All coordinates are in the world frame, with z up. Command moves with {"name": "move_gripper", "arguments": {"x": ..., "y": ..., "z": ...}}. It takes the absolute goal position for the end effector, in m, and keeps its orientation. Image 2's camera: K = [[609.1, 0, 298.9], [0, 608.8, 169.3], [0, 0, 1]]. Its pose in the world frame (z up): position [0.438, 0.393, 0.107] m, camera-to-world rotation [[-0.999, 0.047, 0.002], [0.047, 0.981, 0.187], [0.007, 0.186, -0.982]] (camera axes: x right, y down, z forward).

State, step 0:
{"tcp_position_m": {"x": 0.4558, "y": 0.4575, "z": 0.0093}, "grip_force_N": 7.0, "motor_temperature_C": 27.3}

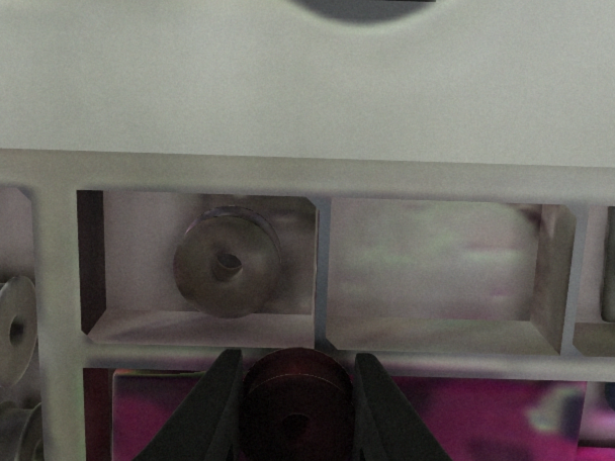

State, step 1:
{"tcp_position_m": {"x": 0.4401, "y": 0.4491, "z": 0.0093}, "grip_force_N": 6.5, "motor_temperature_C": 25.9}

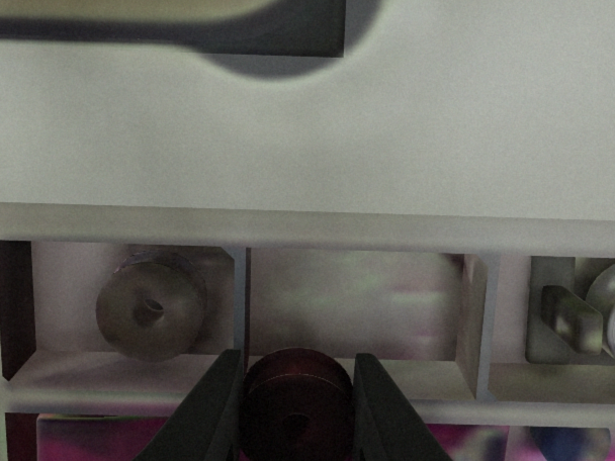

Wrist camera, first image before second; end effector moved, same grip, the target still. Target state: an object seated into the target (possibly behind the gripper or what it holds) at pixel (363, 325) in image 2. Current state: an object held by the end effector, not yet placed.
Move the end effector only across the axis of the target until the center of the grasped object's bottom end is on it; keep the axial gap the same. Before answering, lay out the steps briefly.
Now at {"x": 0.4401, "y": 0.4491, "z": 0.0093}
Move by {"x": -0.0129, "y": -0.0110, "z": 0.0000}
x: 0.4401 - 0.0129 = 0.4272
y: 0.4491 - 0.0110 = 0.4381
z: 0.0093 + 0.0000 = 0.0093
Answer: {"name": "move_gripper", "arguments": {"x": 0.4272, "y": 0.4381, "z": 0.0093}}
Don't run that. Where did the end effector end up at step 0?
{"x": 0.4558, "y": 0.4575, "z": 0.0093}
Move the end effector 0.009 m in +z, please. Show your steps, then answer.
Now at {"x": 0.4401, "y": 0.4491, "z": 0.0093}
Move by {"x": 0.0000, "y": 0.0000, "z": 0.0090}
x: 0.4401 + 0.0000 = 0.4401
y: 0.4491 + 0.0000 = 0.4491
z: 0.0093 + 0.0090 = 0.0183
Answer: {"name": "move_gripper", "arguments": {"x": 0.4401, "y": 0.4491, "z": 0.0183}}
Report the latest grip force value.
6.5 N
